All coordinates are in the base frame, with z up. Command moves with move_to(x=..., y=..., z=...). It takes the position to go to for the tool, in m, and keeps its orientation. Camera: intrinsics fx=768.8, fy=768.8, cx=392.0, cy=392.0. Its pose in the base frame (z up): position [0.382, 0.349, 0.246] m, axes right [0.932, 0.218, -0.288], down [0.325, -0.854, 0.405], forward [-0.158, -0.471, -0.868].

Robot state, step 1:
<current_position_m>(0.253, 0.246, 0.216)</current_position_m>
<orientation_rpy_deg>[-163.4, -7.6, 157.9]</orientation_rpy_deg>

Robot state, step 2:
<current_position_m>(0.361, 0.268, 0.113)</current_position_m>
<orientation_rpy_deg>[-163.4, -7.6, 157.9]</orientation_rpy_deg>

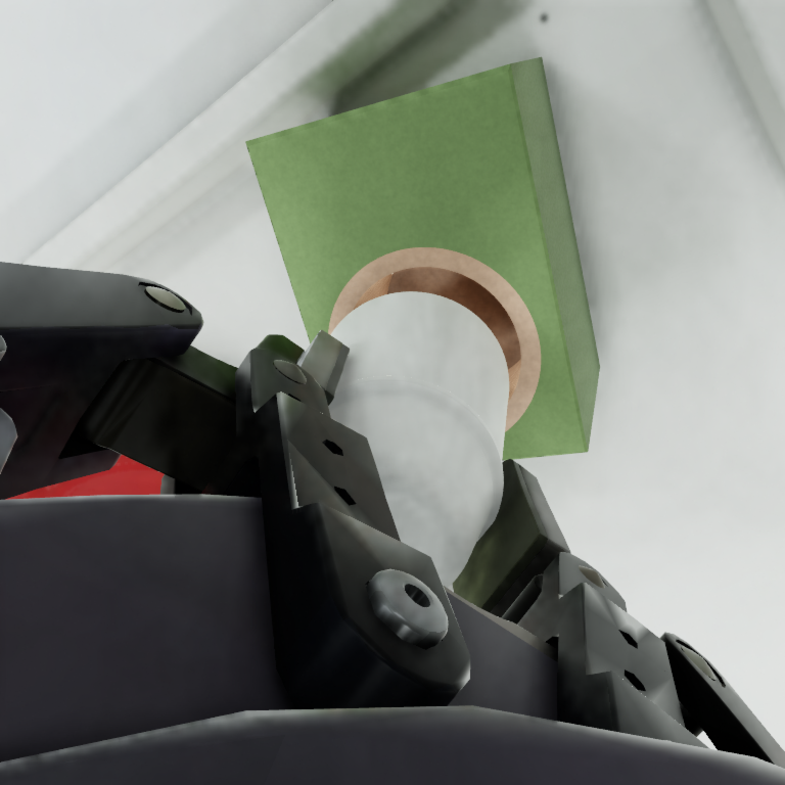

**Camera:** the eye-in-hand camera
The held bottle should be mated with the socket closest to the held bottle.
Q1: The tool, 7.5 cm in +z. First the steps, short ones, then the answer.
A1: Now at (0.361, 0.268, 0.113)
Move by (0.000, 0.000, 0.075)
x: 0.361 + 0.000 = 0.361
y: 0.268 + 0.000 = 0.268
z: 0.113 + 0.075 = 0.188
=> move_to(x=0.361, y=0.268, z=0.188)
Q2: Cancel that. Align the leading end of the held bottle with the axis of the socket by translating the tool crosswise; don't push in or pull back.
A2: move_to(x=0.361, y=0.268, z=0.113)
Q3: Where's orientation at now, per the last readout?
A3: [-163.4, -7.6, 157.9]
